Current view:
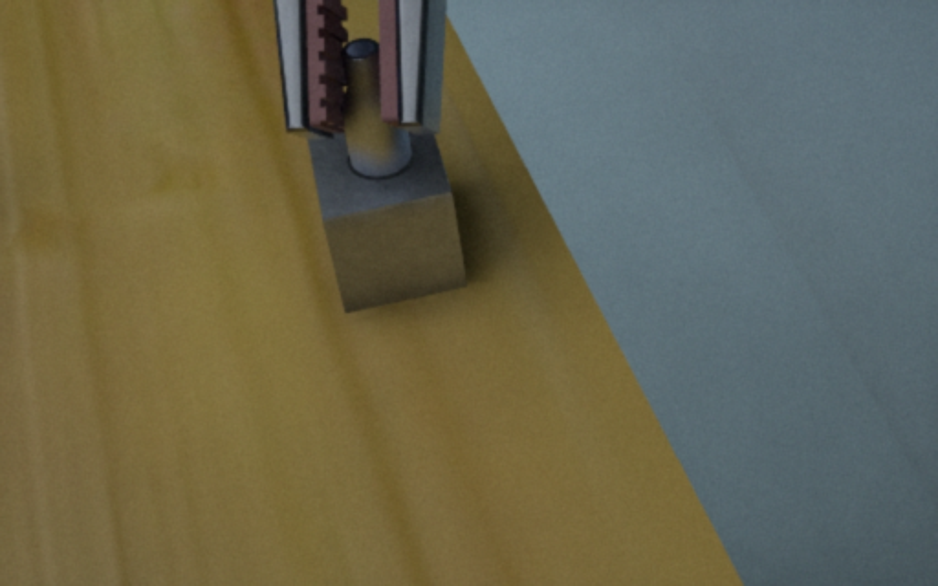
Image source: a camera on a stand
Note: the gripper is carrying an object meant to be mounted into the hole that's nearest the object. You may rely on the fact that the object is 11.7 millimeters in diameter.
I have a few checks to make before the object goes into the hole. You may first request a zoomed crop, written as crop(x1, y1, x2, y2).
crop(230, 0, 480, 250)
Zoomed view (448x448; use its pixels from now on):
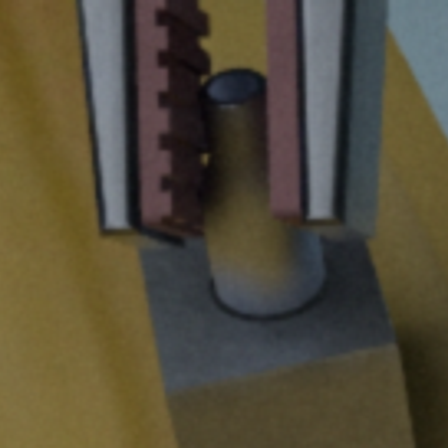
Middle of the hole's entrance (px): (272, 280)
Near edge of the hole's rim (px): (280, 320)
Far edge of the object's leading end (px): (264, 250)
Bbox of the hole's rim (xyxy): [209, 240, 335, 321]
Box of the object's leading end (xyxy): [216, 249, 325, 316]
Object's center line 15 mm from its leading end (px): (248, 168)
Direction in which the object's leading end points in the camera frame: [0.11, 0.73, 0.68]
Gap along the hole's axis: 1.1 mm
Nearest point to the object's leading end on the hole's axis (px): (270, 272)
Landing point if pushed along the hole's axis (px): (272, 290)
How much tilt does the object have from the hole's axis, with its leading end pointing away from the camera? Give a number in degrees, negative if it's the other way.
-1.7
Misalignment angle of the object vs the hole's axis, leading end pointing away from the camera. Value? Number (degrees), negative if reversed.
-1.7
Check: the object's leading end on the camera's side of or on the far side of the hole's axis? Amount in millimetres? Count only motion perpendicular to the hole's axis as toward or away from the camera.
1.7 mm to the camera's side
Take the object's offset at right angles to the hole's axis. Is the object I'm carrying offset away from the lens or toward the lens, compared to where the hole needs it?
It's offset toward the lens.
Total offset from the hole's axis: 1.7 mm
